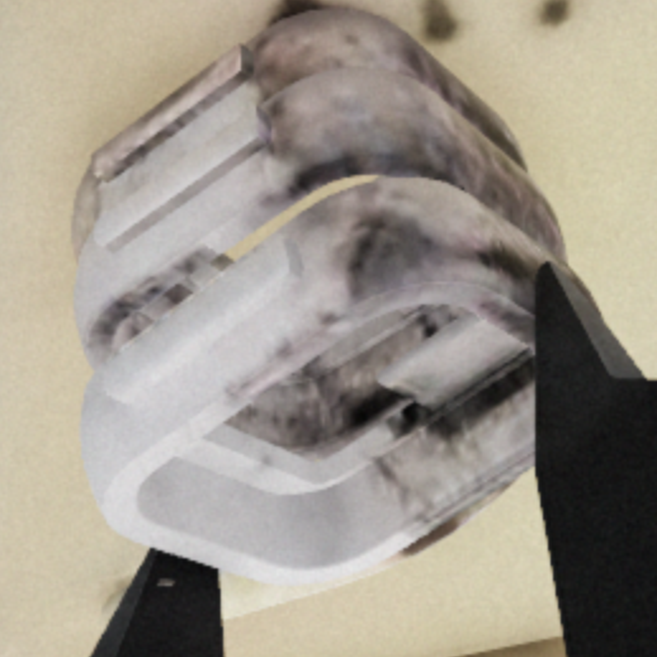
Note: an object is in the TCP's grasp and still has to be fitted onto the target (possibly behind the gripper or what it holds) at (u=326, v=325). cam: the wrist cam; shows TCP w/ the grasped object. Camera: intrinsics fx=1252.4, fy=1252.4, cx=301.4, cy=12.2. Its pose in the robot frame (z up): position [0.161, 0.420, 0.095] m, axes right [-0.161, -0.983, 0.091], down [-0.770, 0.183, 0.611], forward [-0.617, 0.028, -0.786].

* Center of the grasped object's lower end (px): (338, 355)
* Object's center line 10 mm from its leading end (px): (361, 437)
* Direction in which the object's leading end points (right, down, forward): [-0.22, -0.63, 0.74]
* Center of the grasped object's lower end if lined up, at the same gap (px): (330, 354)
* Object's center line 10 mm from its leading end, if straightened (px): (349, 436)
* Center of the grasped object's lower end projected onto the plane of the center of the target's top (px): (334, 326)

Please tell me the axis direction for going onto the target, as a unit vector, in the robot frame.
[0.00, 0.00, -1.00]

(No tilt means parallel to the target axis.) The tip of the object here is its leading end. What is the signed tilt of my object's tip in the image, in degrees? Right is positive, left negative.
-7°

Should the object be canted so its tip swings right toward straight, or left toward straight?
Right

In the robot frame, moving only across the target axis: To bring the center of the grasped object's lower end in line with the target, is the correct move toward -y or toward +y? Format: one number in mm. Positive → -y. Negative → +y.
-0.9

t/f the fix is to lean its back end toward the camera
true

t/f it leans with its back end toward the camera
false

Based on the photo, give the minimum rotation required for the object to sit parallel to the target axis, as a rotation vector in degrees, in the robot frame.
[-7, 4, 0]
